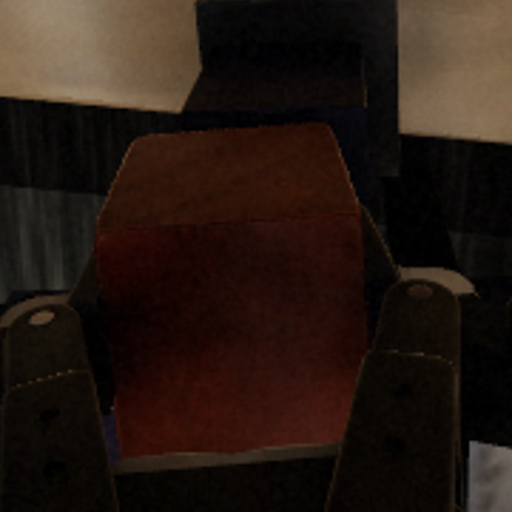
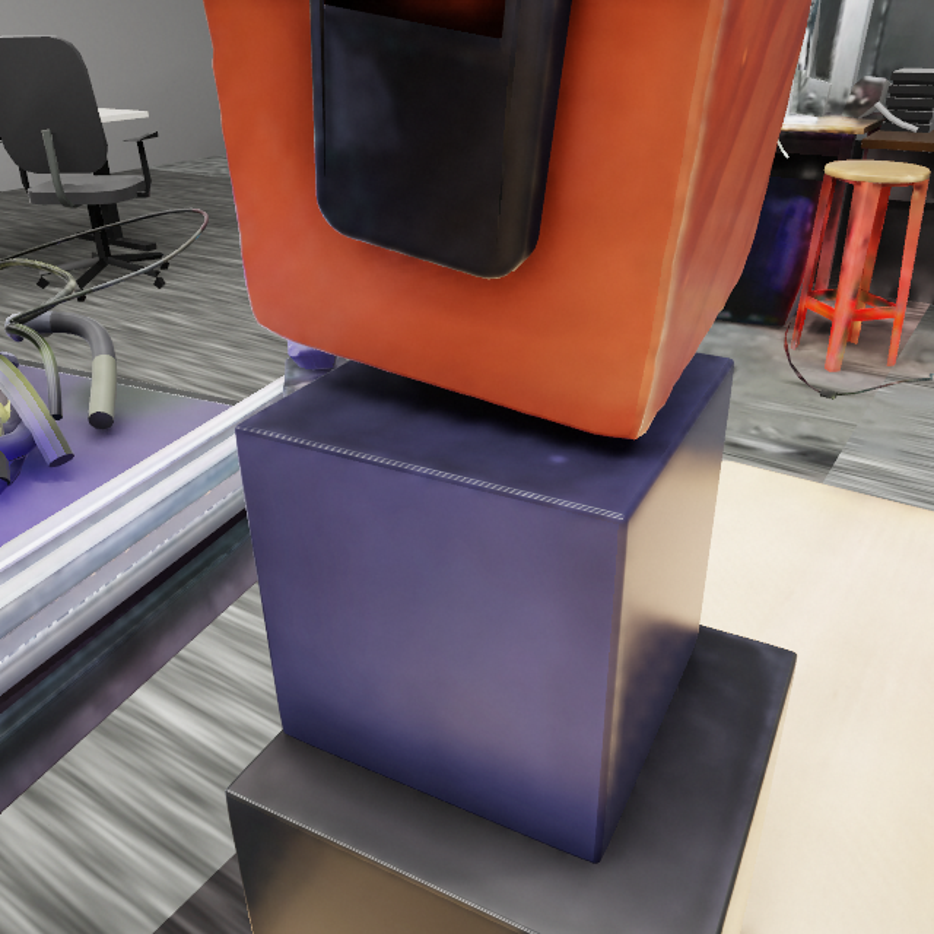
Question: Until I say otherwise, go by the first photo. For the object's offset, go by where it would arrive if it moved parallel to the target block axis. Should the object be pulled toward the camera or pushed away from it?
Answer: pulled

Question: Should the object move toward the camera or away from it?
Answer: toward

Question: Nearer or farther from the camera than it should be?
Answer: farther

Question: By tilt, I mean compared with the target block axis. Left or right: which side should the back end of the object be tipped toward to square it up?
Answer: Left

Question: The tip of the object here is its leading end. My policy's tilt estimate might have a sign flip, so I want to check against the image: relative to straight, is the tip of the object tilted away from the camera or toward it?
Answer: The tip is tilted away from the camera.

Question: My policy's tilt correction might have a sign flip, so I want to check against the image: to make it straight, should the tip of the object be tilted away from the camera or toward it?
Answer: The tip should be tilted toward the camera.

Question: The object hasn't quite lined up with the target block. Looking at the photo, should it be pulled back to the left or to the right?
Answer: It should be pulled back to the right.
